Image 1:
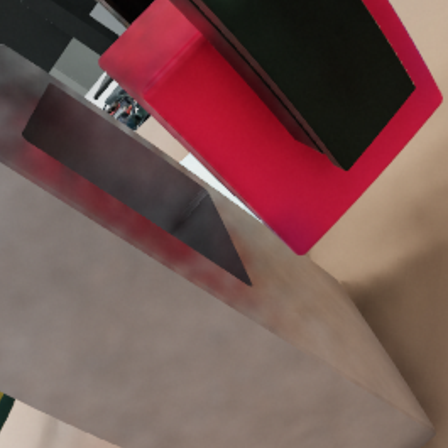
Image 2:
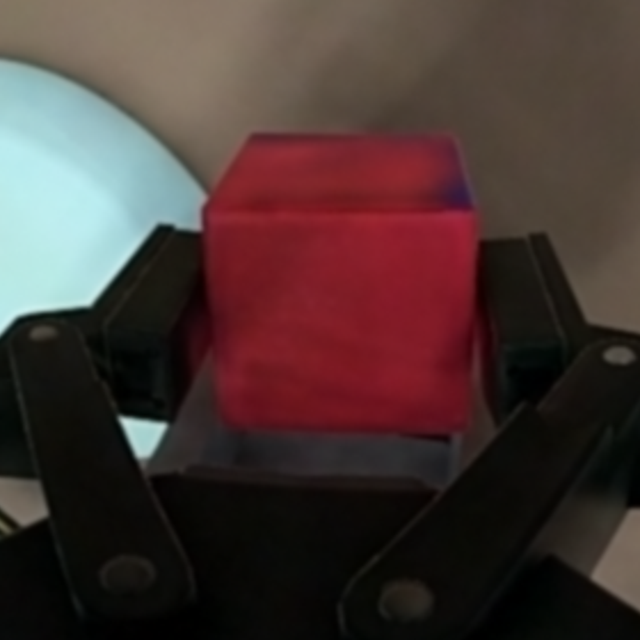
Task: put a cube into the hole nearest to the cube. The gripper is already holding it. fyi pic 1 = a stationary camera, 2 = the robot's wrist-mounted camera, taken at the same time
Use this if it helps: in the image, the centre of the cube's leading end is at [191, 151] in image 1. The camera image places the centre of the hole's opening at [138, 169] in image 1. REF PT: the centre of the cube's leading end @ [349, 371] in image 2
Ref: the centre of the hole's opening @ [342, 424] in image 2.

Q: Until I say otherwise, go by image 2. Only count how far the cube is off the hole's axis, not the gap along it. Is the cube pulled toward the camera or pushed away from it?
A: pushed
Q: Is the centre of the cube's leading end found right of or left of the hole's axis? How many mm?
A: Right, 0.2 mm
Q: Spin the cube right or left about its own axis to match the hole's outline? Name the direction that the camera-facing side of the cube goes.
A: Left
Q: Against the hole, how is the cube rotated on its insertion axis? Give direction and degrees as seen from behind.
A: Anticlockwise 7°
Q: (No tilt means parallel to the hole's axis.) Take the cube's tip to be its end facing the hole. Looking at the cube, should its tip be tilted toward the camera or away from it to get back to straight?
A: away
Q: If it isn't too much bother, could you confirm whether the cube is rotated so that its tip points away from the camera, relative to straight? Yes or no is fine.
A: No
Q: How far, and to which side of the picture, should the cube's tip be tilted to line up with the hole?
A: 7° to the left
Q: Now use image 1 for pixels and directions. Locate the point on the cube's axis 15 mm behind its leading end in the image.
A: [236, 104]
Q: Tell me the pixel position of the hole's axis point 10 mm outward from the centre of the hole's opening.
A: [165, 135]
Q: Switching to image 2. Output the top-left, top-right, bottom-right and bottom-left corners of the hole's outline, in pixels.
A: [259, 331], [467, 368], [451, 535], [188, 482]
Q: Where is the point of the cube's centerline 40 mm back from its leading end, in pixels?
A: [345, 209]
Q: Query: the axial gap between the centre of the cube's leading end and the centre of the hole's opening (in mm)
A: 10.5 mm
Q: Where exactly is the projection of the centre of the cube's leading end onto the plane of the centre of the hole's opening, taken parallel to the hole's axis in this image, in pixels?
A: [345, 403]
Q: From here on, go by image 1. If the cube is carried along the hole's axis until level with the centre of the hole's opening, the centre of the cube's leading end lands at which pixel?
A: [163, 185]
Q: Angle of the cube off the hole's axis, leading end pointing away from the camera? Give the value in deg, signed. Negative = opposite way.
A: -10
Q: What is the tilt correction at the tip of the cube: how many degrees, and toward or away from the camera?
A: 10° away from the camera
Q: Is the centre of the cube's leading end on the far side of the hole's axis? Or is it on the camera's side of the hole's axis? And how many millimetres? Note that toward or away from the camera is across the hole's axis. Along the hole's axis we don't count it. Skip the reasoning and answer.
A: Far side, 2.5 mm
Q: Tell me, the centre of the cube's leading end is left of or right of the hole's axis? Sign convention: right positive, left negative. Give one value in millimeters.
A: 6.7
